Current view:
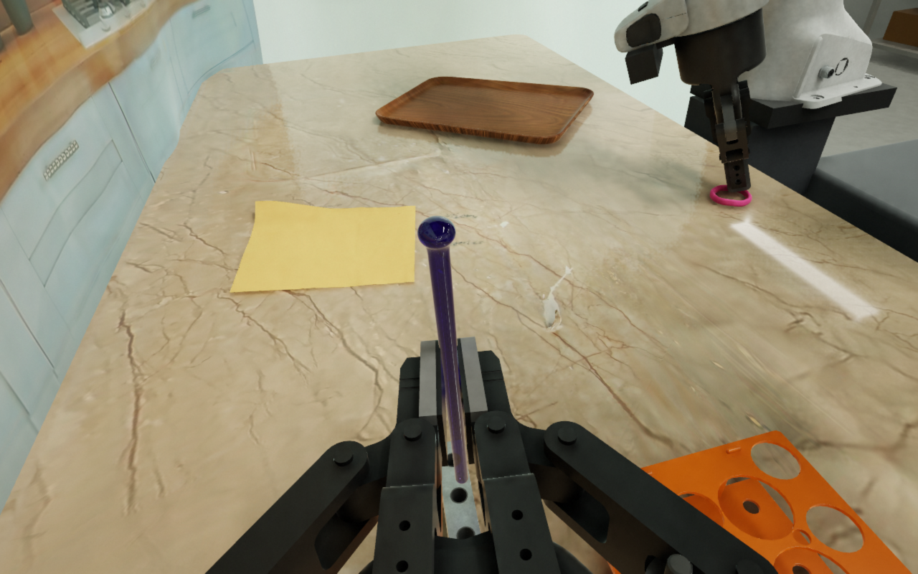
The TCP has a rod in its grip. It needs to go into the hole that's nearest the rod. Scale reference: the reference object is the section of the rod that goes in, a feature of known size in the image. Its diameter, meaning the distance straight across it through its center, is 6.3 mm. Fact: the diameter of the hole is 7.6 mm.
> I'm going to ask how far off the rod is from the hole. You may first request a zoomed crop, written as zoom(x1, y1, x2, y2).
zoom(410, 420, 510, 520)
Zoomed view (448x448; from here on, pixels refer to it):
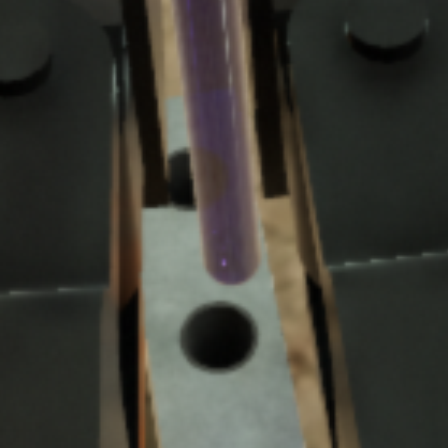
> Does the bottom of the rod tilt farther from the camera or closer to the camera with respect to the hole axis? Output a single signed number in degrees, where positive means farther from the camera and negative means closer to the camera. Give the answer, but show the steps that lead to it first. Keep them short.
If it were straight, the rod would be seen about 33° from end-on
It's seen about 23° from end-on
Its back end leans 33 - 23 = 10° closer to the camera, so its bottom points farther from the camera
=> 10
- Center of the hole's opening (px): [219, 337]
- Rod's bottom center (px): [232, 265]
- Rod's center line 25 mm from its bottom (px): [222, 163]
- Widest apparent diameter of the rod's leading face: 51 px
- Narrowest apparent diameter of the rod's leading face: 49 px
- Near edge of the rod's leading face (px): [235, 290]
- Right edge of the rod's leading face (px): [258, 263]
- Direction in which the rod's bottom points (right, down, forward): [0.05, 0.68, 0.73]
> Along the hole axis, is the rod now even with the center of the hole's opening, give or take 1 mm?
No
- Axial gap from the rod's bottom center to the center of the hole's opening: 13.1 mm
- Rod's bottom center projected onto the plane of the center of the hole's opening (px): [238, 333]
